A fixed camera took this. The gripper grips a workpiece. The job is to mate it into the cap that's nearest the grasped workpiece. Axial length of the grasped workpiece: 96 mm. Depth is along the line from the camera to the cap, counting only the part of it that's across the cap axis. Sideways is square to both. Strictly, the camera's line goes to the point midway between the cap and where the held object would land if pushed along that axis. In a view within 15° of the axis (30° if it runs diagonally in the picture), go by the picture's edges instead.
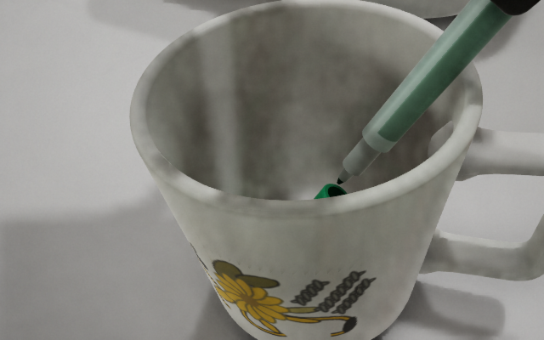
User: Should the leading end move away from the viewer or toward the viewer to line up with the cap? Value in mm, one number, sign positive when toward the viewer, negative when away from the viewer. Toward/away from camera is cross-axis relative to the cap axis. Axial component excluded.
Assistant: 2.1
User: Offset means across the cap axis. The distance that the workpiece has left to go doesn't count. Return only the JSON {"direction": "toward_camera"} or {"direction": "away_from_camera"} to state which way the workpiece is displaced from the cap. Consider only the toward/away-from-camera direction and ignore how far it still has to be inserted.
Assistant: {"direction": "away_from_camera"}
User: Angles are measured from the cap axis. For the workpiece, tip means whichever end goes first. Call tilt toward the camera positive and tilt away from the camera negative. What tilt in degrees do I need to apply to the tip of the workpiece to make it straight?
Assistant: +2°
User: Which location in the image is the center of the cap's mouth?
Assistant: (337, 195)
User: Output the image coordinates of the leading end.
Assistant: (337, 183)
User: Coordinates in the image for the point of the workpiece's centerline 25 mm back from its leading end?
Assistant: (383, 132)
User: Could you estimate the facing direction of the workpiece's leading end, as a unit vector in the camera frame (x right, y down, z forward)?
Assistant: [-0.45, 0.62, 0.64]
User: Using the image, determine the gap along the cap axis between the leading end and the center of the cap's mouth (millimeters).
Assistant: 2.1
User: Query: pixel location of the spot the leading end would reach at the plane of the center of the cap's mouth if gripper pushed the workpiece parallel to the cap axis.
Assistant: (334, 187)
